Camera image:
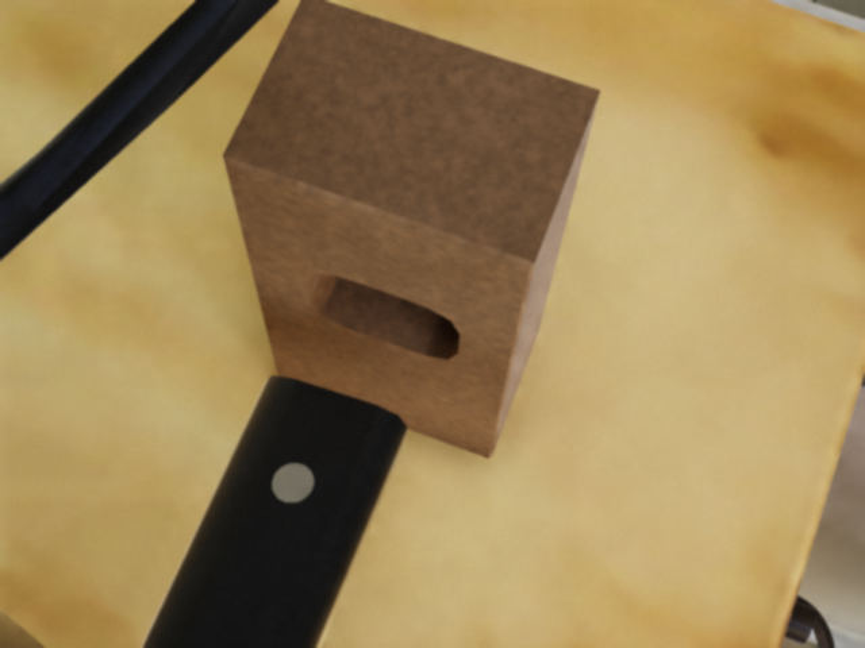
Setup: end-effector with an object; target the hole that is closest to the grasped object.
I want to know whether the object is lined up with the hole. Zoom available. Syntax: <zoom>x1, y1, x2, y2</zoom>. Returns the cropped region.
<zoom>210, 110, 740, 640</zoom>
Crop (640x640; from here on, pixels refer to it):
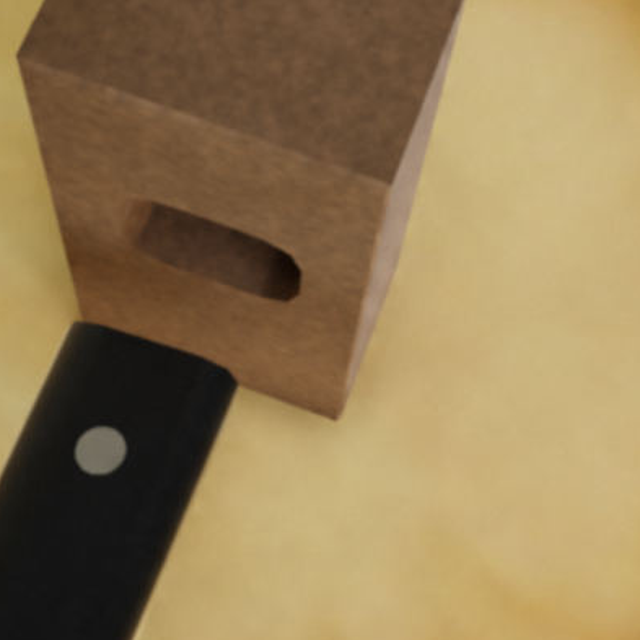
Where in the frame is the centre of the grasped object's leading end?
(154, 360)
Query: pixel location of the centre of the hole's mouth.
(209, 250)
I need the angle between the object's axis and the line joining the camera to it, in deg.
72.9
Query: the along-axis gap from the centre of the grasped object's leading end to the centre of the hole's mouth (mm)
15.5
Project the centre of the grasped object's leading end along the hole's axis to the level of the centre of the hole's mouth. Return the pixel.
(193, 269)
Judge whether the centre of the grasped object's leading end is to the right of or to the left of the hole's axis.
Left
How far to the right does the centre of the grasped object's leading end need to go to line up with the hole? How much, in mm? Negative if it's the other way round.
1.1
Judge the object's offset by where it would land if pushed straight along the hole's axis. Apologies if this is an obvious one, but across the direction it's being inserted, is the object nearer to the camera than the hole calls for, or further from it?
further
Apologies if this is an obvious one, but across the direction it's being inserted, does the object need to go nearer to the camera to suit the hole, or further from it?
nearer
